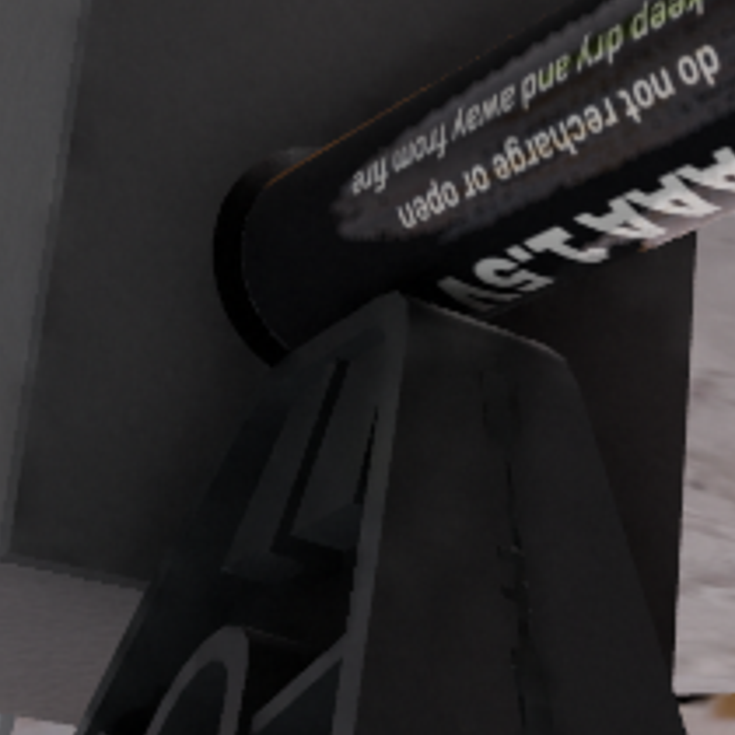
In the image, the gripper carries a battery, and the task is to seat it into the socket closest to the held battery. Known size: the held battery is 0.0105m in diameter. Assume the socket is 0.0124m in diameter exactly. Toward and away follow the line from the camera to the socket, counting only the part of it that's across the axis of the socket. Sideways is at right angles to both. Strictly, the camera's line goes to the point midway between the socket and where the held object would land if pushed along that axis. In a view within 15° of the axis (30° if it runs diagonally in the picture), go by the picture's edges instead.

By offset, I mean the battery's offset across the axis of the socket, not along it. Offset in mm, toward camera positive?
2 mm
